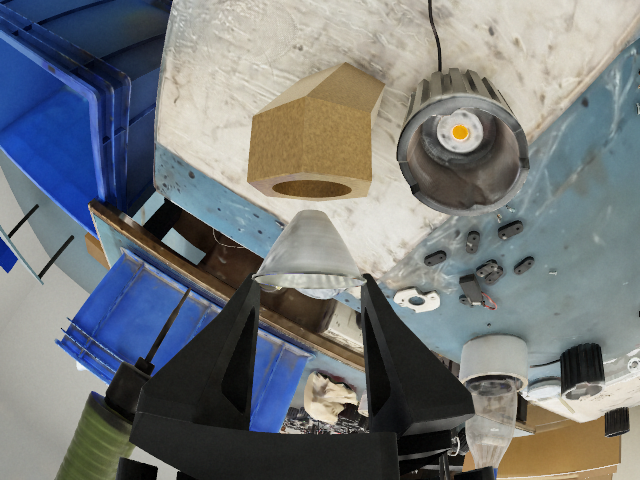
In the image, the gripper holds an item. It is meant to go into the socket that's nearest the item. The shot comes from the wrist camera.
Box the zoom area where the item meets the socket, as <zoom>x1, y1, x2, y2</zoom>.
<zoom>190, 140, 360, 310</zoom>
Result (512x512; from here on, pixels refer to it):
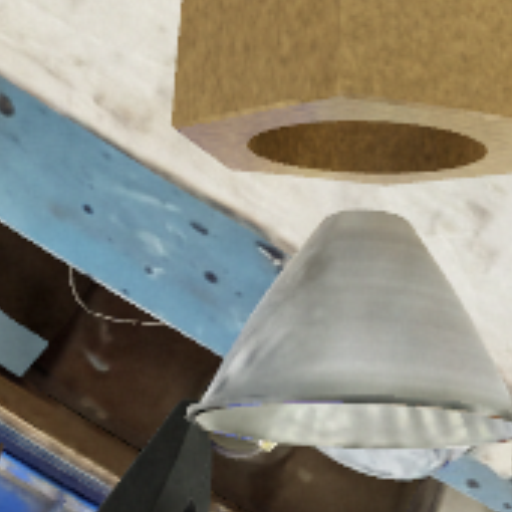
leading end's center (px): (366, 225)
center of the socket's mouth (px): (367, 150)
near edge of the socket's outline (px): (368, 120)
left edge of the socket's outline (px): (247, 147)
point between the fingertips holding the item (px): (361, 425)
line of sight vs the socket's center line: 77 degrees
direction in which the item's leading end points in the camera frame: [0.03, -0.96, 0.27]
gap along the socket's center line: 12 mm
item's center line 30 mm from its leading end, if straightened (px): (361, 424)
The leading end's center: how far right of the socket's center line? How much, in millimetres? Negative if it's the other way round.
0
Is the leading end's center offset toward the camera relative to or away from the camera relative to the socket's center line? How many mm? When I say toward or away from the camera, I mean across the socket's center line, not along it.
toward, 2 mm
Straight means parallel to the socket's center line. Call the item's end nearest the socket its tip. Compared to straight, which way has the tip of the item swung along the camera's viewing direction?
Away from the camera
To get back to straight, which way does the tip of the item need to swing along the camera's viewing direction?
Toward the camera
